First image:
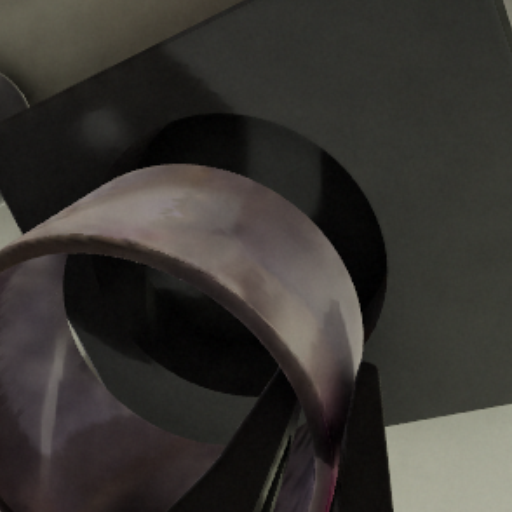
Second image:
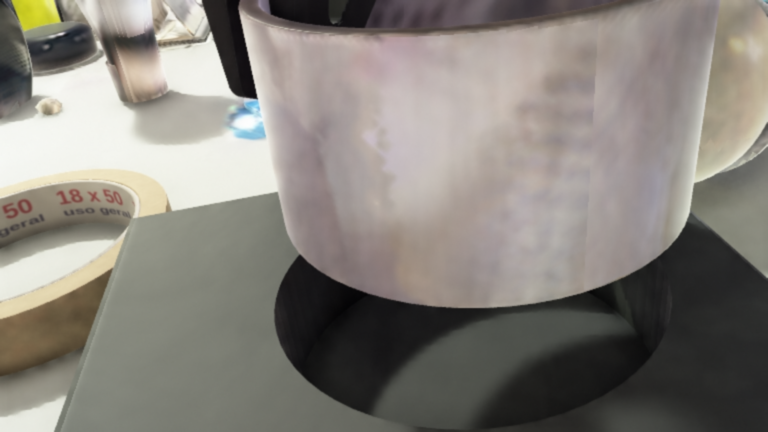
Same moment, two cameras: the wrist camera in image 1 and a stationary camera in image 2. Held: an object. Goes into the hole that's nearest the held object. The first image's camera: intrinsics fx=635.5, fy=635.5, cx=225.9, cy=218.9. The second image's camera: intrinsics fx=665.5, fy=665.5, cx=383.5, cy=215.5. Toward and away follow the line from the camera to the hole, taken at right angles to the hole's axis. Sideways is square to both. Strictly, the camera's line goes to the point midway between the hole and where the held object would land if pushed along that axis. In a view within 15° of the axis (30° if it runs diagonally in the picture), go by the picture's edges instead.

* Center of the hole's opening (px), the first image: x=229, y=265
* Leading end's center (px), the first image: x=197, y=320
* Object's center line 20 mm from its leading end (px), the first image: x=166, y=366
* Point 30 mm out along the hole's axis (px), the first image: x=191, y=320
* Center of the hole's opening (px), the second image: x=464, y=278
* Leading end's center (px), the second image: x=477, y=187
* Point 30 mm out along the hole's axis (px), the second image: x=453, y=150
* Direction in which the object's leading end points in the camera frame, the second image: [0.11, 0.86, 0.50]
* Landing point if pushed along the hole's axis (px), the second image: x=482, y=260
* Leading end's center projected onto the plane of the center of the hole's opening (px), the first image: x=219, y=288

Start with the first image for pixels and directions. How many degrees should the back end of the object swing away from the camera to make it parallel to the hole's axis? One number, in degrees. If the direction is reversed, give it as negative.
-0.9

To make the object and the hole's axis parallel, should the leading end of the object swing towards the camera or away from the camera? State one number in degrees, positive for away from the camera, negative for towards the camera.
+0.9

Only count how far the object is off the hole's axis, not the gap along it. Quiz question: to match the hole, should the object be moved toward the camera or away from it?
Toward it

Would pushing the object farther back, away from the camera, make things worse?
Yes

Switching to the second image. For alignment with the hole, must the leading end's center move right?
No

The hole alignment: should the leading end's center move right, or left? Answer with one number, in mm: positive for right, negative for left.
-4

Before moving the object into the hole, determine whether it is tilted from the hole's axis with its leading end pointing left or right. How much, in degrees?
0.7° left

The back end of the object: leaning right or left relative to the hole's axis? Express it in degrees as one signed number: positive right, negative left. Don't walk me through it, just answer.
+0.7
